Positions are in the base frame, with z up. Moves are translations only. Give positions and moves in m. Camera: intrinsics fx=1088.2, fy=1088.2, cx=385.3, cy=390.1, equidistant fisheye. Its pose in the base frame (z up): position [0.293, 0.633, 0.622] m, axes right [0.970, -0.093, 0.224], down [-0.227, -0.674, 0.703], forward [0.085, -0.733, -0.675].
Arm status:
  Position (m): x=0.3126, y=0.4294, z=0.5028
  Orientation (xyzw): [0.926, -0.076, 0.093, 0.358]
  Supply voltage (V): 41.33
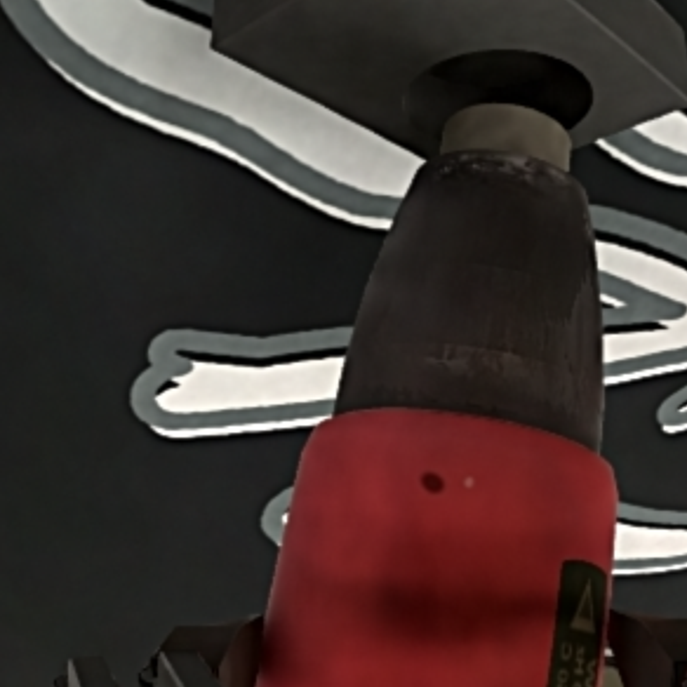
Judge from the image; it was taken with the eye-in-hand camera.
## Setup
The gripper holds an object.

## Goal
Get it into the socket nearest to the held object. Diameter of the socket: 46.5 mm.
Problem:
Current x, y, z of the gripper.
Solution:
x=0.3126, y=0.4294, z=0.5028
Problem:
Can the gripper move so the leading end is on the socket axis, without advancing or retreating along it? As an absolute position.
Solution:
x=0.3095, y=0.4385, z=0.5066
